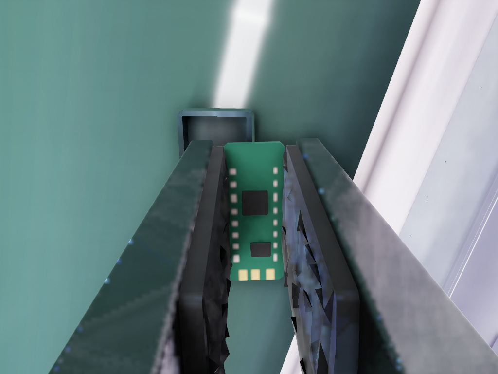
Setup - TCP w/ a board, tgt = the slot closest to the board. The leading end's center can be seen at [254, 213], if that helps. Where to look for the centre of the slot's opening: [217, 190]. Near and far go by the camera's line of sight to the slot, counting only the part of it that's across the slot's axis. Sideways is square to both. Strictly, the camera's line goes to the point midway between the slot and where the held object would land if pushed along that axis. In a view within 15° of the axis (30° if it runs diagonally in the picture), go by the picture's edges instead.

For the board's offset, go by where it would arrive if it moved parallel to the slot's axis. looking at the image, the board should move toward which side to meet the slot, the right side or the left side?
the left side
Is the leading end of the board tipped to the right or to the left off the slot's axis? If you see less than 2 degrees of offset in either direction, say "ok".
left
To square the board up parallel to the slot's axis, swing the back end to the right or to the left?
left
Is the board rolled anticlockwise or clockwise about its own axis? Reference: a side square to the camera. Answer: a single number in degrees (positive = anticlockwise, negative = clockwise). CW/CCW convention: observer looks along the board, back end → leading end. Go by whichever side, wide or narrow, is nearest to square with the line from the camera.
-2
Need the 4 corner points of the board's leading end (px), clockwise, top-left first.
[222, 142], [284, 140], [282, 275], [229, 277]
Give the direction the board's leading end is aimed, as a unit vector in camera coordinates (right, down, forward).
[-0.01, -0.38, 0.93]
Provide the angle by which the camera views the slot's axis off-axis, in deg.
23
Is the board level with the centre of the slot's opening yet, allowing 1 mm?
no
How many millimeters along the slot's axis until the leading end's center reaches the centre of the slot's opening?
6.8 mm
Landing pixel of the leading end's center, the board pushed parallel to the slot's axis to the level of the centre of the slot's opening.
[259, 201]
